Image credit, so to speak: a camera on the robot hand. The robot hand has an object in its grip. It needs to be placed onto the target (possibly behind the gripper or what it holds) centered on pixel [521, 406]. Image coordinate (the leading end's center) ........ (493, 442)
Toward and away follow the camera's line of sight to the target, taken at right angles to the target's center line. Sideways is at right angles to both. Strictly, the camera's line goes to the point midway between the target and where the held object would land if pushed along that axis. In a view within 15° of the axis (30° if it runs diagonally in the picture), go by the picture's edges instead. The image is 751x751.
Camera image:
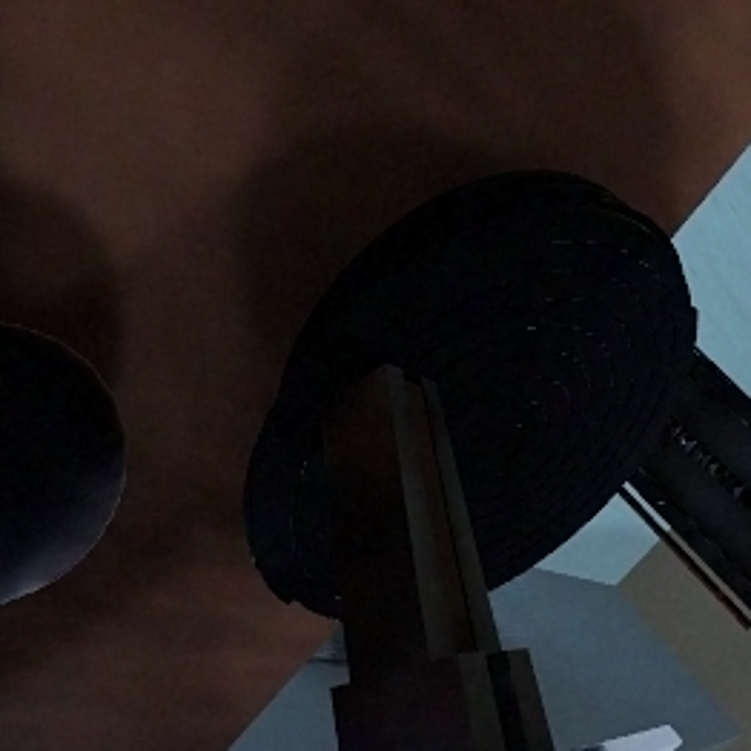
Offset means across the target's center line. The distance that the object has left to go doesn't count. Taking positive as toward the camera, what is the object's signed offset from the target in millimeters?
+22 mm
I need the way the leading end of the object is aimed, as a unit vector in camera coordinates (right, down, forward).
[-0.53, -0.60, 0.60]
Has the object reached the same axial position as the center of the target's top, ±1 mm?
no
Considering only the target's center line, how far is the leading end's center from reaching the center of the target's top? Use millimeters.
18 mm
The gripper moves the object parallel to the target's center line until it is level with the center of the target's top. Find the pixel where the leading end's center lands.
(452, 395)
